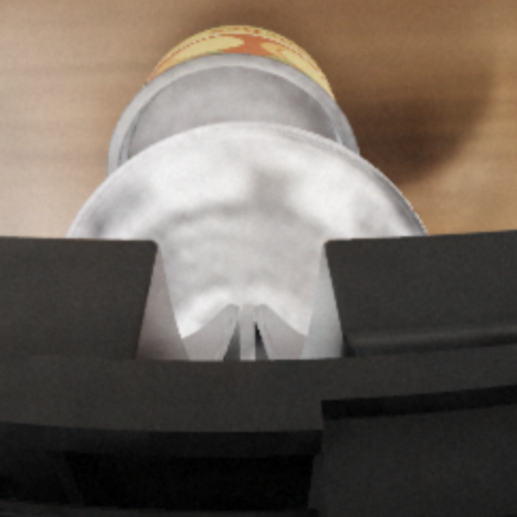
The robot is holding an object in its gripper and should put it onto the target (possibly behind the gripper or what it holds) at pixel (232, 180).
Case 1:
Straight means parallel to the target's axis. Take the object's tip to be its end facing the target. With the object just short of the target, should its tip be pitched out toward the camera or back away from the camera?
Out toward the camera
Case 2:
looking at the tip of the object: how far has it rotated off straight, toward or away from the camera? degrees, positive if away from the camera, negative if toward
+14°
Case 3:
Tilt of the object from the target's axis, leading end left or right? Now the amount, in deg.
0°
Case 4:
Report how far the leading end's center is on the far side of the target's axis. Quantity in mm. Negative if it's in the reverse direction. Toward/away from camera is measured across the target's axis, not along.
28.1
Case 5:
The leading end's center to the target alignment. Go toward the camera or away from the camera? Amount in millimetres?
28.1 mm toward
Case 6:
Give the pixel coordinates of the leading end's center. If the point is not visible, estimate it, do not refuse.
x=249, y=321
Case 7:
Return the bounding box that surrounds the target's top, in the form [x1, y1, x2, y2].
[104, 53, 360, 294]
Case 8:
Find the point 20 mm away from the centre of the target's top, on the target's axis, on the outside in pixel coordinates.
x=230, y=209
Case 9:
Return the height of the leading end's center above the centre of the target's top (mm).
21.9
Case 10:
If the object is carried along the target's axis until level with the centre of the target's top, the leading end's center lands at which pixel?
x=250, y=279
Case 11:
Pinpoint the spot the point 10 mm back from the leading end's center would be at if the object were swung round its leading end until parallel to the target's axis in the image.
x=249, y=343
